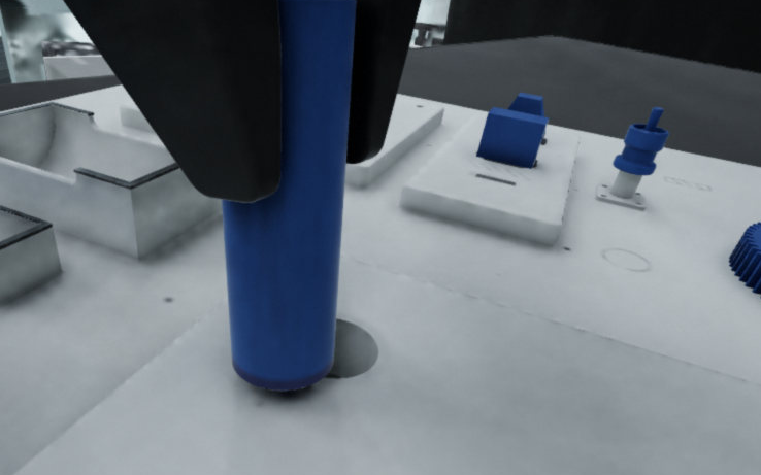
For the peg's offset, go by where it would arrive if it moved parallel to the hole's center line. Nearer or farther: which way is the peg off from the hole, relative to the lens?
Nearer
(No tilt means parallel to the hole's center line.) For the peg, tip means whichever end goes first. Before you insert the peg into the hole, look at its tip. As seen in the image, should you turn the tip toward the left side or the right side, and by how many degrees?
The left side, 3.2 degrees
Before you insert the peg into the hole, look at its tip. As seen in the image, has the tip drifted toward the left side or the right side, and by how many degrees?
The right side, 3.2 degrees
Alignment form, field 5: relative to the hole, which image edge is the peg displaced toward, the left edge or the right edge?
Left edge
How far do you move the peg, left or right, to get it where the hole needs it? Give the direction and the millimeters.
7.7 mm right
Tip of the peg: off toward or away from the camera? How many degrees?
Toward, 2.9°
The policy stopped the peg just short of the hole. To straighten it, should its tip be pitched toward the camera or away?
Its tip should be pitched away from the camera.
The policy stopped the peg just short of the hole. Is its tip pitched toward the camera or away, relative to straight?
Its tip is pitched toward the camera.
